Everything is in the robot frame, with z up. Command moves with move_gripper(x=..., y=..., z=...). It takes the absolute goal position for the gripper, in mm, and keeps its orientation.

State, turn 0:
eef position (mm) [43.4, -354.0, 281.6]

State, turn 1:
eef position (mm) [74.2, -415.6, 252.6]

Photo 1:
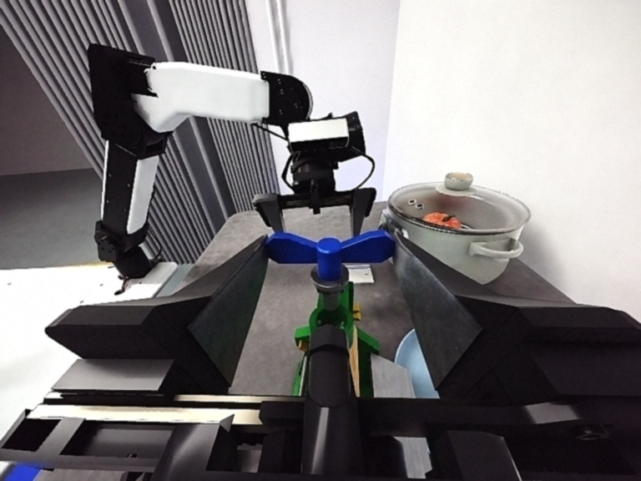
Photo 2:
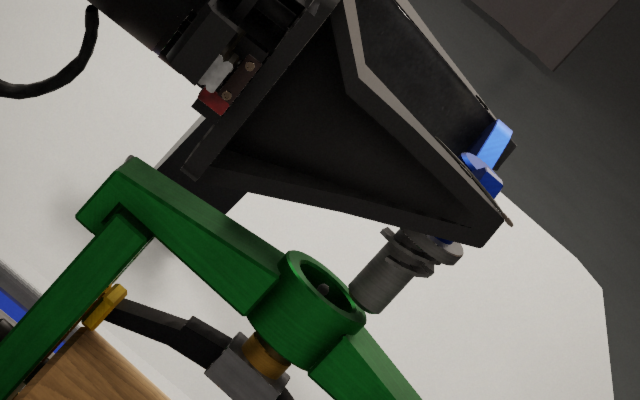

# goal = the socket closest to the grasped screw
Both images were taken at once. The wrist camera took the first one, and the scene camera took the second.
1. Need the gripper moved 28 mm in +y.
move_gripper(x=74.2, y=-387.6, z=252.6)
